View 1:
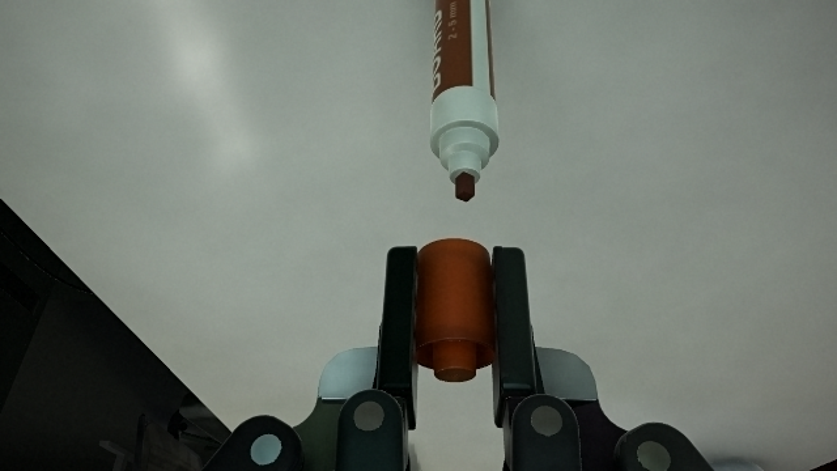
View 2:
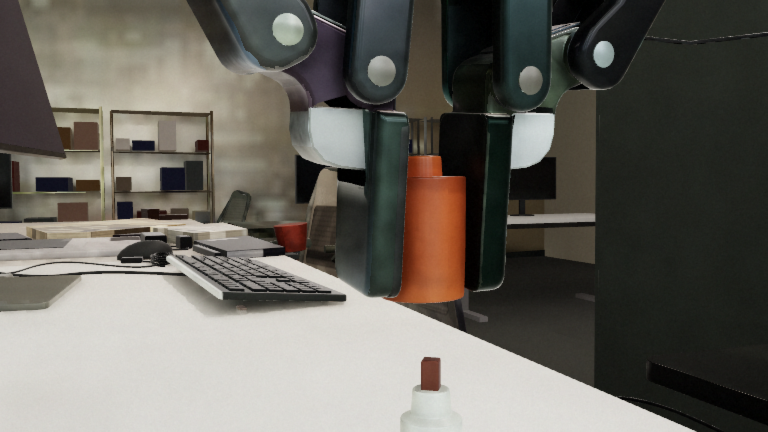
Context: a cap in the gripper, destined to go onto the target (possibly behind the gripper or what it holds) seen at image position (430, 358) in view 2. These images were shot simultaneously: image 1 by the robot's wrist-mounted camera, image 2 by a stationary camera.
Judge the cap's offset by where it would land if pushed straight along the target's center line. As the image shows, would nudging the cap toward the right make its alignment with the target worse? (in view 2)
No
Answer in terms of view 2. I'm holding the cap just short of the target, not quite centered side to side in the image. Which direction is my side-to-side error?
Leftward.
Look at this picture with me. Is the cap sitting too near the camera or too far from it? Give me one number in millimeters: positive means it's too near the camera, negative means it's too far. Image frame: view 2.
-10 mm
